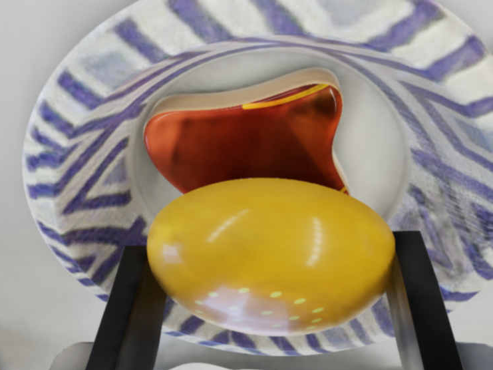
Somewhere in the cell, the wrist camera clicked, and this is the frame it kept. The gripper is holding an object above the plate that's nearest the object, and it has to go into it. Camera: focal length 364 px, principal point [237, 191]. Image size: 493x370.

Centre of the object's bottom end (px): [267, 257]
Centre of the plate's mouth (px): [266, 245]
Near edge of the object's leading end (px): [268, 174]
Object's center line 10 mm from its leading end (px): [266, 288]
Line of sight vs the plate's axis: 50°
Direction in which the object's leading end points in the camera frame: [0.09, -0.75, 0.66]
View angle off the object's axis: 59°
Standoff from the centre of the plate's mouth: 6 mm
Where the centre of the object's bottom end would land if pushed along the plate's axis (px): [268, 242]
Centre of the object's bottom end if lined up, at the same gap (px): [265, 260]
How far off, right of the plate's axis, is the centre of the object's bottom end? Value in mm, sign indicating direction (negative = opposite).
1
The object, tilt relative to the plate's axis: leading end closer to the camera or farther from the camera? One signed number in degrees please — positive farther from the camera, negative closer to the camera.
-7
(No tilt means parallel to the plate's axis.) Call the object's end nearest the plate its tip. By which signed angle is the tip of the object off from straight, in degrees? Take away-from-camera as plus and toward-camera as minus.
-7°
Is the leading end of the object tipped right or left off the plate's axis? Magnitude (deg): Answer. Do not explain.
1° right
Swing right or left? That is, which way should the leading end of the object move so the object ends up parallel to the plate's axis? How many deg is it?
1° left
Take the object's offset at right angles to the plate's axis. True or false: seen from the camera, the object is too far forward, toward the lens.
True
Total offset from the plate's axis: 2 mm
